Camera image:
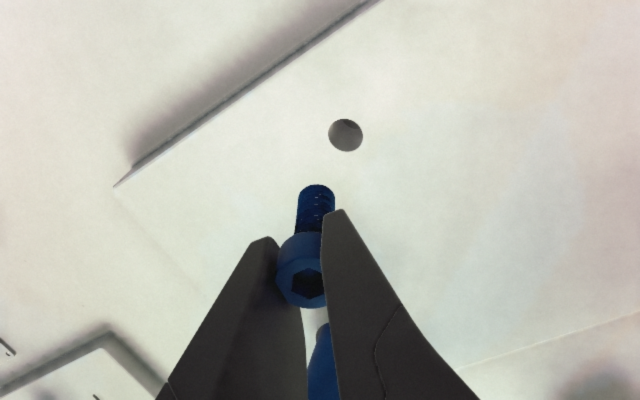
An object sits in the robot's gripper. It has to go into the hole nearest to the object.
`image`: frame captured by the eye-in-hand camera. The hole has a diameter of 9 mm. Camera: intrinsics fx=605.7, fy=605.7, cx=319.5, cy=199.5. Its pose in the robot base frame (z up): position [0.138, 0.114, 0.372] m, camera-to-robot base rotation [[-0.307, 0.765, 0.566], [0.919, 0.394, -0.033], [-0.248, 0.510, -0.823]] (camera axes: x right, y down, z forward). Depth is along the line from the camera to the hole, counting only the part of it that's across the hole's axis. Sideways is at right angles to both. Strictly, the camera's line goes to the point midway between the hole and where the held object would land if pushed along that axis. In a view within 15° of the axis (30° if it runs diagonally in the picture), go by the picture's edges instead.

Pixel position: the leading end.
(316, 198)
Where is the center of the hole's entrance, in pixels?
(345, 135)
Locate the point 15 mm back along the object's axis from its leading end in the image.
(312, 239)
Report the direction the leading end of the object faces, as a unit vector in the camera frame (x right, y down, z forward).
[0.05, -0.55, 0.83]
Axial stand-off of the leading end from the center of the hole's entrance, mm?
29.2 mm
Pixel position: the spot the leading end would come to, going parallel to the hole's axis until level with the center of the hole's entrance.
(345, 141)
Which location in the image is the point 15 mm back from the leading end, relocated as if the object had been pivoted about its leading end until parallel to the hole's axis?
(297, 236)
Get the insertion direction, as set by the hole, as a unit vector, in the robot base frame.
[0.00, 0.00, -1.00]
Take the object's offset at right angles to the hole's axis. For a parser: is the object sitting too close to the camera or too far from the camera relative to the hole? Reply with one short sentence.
It is too far from the camera.
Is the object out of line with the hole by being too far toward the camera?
No
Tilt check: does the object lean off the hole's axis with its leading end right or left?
left
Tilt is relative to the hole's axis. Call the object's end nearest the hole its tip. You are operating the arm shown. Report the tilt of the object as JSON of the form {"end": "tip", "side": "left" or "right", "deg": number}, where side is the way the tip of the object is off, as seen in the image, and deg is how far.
{"end": "tip", "side": "left", "deg": 11.5}
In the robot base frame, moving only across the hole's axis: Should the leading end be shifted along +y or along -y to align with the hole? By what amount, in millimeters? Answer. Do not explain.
0.5 mm -y
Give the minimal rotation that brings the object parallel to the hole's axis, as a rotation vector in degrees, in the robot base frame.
[12, 2, 0]
